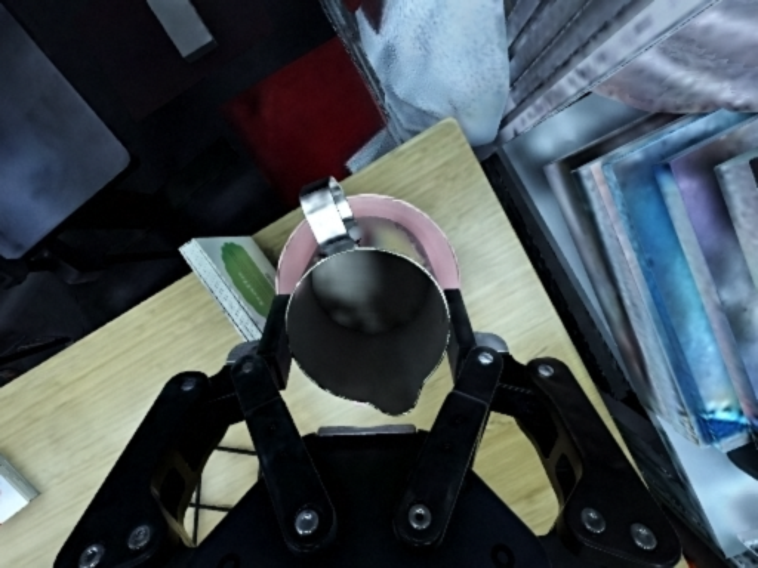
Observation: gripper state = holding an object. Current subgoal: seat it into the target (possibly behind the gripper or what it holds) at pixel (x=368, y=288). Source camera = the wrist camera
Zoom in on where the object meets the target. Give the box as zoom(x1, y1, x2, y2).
zoom(160, 50, 580, 470)
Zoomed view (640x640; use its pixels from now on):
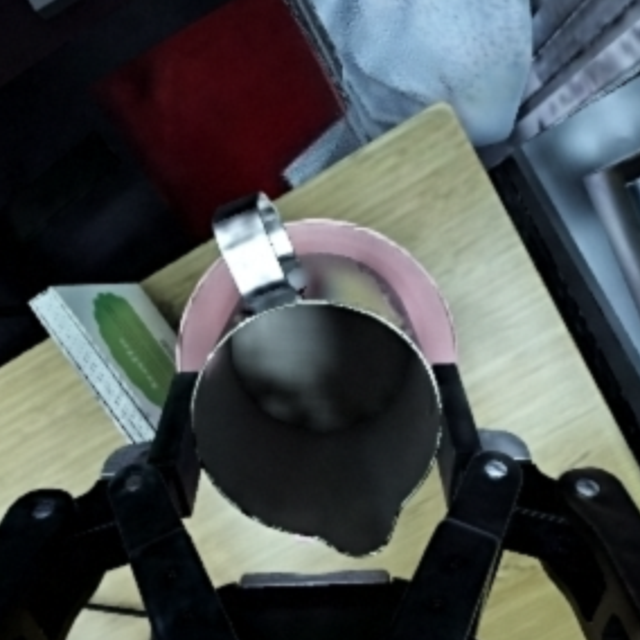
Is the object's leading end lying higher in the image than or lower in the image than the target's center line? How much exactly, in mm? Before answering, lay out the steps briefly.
Leading end at x=320, y=346, target at x=317, y=363
Gap along the axis ≈ 13.1 mm
Pushed straight in, it lands at x=321, y=342
Its miss has a component of 20.9 px toward the top of the picture
Scale that way ≈ 2.24 px/mm
Offset = 20.9 / 2.24 = 9.3 mm
So: higher, 9.3 mm
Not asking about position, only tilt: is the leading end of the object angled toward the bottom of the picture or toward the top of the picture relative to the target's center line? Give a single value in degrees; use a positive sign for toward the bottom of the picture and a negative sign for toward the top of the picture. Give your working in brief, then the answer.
Leading end at x=320, y=346
50 mm back along its center line: x=318, y=385
If it were straight, that would be at x=316, y=365
The difference has a component of 20.3 px toward the bottom of the picture
At about 2.99 px/mm, that's 20.3 / 2.99 = 6.8 mm
Its back end leans asin(6.8 / 50) = 8° that way, so its leading end points toward the top of the picture
So: -8
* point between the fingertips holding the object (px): x=317, y=376
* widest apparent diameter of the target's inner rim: 275 px
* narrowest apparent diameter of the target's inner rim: 269 px
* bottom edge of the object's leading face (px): x=321, y=432
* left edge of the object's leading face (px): x=227, y=346
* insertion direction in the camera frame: [0.01, -0.14, 0.99]
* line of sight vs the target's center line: 9 deg
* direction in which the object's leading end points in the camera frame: [-0.01, -0.28, 0.96]
